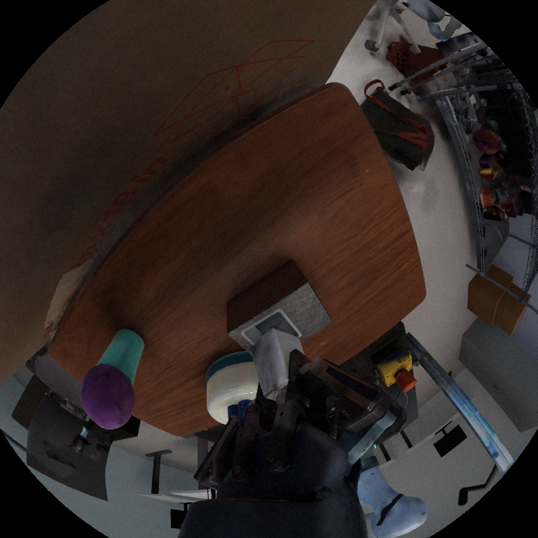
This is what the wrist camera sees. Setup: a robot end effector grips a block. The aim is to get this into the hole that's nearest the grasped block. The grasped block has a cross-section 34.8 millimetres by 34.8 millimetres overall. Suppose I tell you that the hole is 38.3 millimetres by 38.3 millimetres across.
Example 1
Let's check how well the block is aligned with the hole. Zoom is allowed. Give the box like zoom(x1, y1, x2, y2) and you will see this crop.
zoom(200, 280, 330, 410)
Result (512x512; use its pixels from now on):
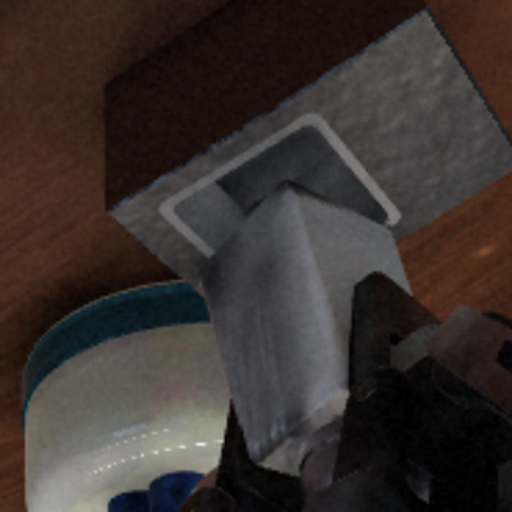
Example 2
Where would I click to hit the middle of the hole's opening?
[284, 214]
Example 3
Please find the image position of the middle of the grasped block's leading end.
[295, 250]
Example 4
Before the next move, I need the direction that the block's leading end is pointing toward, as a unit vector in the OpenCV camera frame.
[-0.17, -0.40, 0.90]
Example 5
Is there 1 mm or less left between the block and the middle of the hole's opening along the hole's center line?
yes
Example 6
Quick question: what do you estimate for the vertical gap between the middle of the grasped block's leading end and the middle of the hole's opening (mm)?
1 mm
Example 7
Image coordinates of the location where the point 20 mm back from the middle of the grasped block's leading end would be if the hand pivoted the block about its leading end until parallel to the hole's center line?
[312, 311]
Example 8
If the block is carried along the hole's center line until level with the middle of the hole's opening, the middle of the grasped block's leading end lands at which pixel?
[294, 248]
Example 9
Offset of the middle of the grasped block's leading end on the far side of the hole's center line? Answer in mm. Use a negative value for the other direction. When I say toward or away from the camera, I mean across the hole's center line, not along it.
12
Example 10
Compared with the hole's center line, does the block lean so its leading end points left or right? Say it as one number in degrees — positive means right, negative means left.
0
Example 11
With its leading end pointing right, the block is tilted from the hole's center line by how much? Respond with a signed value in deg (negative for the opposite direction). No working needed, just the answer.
0
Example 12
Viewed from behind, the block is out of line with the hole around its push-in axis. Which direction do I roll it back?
Clockwise
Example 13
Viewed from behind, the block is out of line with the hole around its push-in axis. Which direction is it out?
Counterclockwise
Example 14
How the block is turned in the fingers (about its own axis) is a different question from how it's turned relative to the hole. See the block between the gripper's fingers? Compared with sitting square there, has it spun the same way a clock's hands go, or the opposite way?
It has spun the opposite way to a clock's hands, by 6°.
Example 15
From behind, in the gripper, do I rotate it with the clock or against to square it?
with
